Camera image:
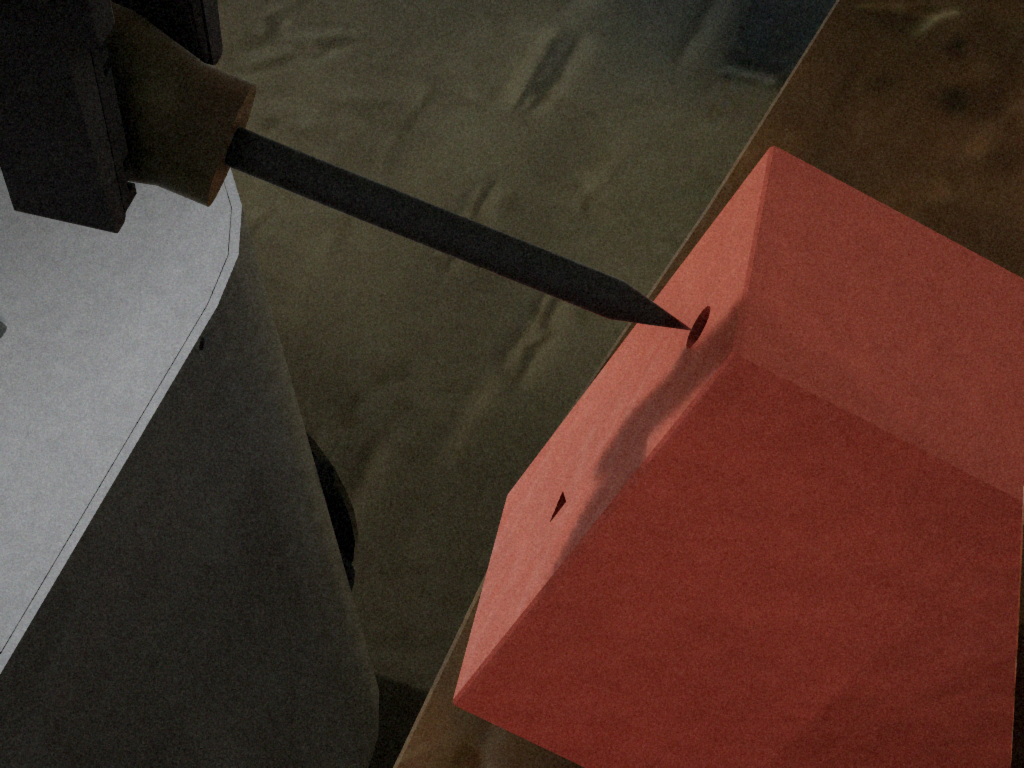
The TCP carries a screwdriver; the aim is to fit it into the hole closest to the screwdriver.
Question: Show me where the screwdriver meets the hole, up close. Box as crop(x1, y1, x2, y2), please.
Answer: crop(530, 200, 740, 410)
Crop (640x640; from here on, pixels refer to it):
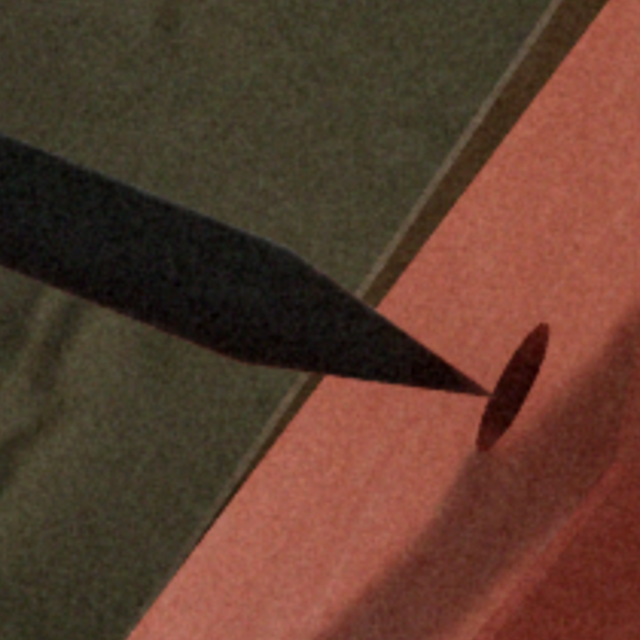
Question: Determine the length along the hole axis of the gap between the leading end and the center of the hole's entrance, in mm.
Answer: 0
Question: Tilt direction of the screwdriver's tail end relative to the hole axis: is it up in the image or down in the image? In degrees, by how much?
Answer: 6° down
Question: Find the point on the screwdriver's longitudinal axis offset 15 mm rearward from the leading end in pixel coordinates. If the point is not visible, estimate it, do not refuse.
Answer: (205, 282)
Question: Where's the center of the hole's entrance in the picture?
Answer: (512, 387)
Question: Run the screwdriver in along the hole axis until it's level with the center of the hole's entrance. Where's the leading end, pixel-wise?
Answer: (506, 402)
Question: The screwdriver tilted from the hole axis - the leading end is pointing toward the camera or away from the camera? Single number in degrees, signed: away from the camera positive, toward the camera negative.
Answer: -8
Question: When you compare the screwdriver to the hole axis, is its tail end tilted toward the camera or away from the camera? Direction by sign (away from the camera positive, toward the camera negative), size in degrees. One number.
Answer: 8
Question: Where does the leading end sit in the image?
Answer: (499, 399)
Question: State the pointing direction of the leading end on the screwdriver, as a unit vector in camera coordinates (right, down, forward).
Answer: [0.93, 0.37, 0.03]
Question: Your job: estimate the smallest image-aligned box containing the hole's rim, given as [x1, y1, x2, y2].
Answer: [476, 323, 550, 452]
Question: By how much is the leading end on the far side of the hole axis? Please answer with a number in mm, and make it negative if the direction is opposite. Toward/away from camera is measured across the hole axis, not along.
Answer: 0
